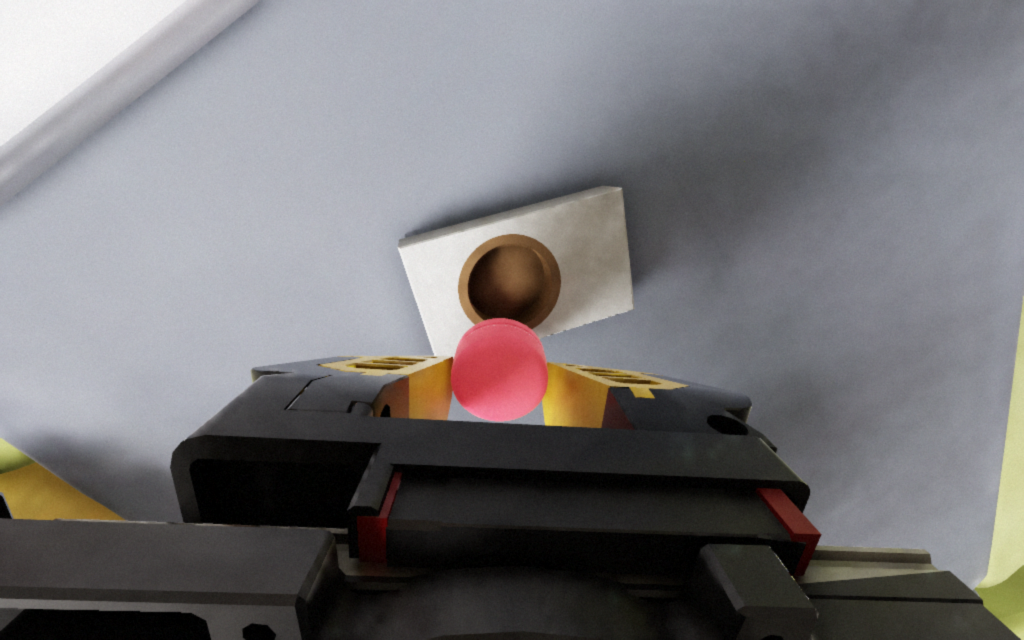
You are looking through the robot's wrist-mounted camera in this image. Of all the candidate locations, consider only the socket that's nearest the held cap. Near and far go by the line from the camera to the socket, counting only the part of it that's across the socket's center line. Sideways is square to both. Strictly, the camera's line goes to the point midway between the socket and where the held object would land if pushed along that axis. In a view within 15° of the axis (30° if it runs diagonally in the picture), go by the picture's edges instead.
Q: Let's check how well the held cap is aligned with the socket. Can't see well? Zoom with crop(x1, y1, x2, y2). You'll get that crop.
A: crop(280, 160, 610, 490)
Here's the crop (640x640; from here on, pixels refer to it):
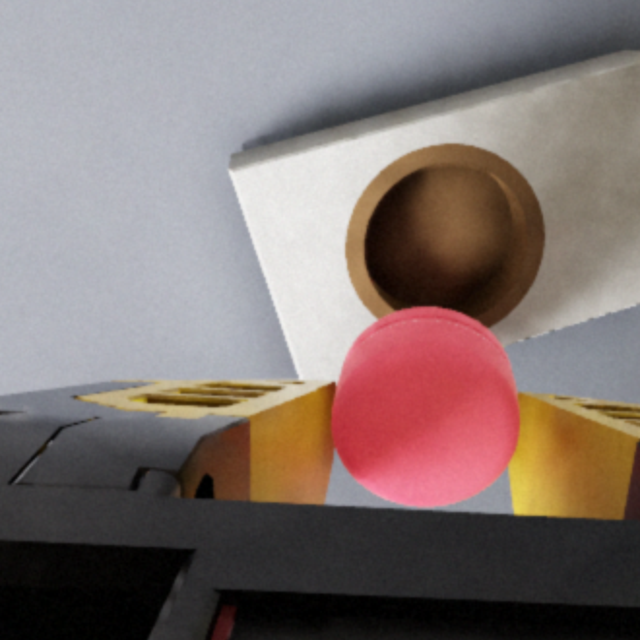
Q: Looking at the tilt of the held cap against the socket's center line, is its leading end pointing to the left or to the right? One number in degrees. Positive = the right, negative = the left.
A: 12
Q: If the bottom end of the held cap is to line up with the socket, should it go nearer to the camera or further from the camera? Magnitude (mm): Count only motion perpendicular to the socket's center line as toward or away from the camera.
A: Nearer, 14.6 mm
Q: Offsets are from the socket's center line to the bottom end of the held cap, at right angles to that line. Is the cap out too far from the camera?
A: Yes
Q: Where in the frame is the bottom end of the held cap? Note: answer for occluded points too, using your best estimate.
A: (427, 384)
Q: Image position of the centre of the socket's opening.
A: (447, 246)
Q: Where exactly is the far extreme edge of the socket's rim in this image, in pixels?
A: (485, 312)
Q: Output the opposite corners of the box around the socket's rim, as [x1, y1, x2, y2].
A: [364, 162, 527, 324]
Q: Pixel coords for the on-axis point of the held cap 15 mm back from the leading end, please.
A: (426, 429)
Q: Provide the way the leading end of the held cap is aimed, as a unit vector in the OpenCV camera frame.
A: [-0.02, -0.40, 0.92]
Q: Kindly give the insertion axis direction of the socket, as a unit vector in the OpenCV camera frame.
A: [-0.23, -0.35, 0.91]
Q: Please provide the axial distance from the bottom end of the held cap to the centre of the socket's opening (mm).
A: 16.0 mm
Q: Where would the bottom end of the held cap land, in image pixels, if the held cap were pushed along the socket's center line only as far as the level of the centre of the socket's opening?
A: (410, 349)
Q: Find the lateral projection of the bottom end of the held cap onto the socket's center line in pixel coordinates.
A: (468, 272)
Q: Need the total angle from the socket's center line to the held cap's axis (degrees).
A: 13 deg
